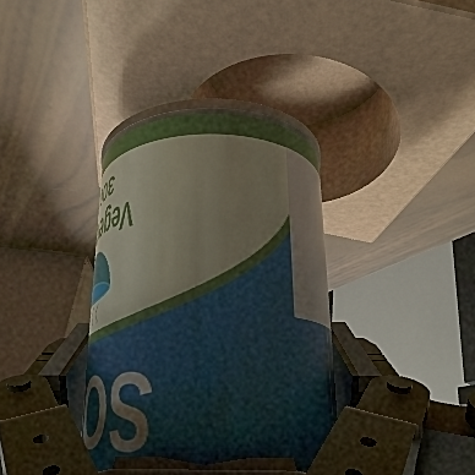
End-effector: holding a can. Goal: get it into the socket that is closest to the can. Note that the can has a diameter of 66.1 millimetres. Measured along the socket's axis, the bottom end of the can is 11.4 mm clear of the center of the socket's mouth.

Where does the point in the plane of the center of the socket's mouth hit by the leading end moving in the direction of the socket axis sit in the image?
[215, 136]

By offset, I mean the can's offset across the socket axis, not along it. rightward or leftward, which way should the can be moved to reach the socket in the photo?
rightward

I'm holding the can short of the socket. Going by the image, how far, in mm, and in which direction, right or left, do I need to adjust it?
22 mm, right

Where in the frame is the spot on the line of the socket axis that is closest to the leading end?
[282, 172]

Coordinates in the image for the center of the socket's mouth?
[285, 143]

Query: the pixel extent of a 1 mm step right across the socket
3.2

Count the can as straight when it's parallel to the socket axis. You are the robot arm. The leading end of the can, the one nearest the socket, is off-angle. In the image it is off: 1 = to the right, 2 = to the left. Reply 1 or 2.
2

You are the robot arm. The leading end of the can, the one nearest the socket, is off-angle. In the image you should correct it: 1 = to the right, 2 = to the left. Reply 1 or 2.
1

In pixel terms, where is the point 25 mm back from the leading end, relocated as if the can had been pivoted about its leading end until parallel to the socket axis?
[197, 233]

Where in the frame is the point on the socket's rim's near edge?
[307, 54]

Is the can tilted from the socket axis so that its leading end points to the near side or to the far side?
Near side

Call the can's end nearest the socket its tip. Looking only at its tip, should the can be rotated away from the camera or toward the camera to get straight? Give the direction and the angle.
Away from the camera, 9°

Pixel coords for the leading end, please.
[210, 164]
